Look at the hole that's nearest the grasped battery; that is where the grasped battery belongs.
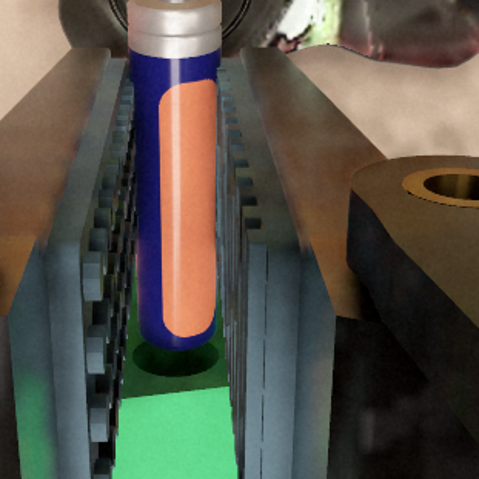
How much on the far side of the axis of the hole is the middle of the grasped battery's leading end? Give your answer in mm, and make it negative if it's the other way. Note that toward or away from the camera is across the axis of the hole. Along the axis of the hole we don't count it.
2.3

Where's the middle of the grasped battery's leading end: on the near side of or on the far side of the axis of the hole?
Far side

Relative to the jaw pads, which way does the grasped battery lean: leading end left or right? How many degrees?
0 degrees

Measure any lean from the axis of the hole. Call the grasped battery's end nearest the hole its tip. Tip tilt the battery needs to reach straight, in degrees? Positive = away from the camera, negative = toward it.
-8°

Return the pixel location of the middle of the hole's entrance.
[175, 355]

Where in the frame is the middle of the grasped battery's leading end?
[177, 330]

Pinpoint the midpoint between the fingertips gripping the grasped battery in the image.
[175, 152]

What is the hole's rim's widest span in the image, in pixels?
87

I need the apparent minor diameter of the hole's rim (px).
42

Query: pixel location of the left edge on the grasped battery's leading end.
[138, 330]

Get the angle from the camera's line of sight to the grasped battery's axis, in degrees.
55

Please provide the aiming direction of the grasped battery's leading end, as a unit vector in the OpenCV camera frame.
[0.00, 0.87, 0.50]

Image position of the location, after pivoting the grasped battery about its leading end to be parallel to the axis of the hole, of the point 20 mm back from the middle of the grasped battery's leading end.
[175, 184]

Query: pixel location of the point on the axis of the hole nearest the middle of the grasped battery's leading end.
[175, 338]

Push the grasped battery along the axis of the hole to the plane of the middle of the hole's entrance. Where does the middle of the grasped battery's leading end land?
[177, 346]
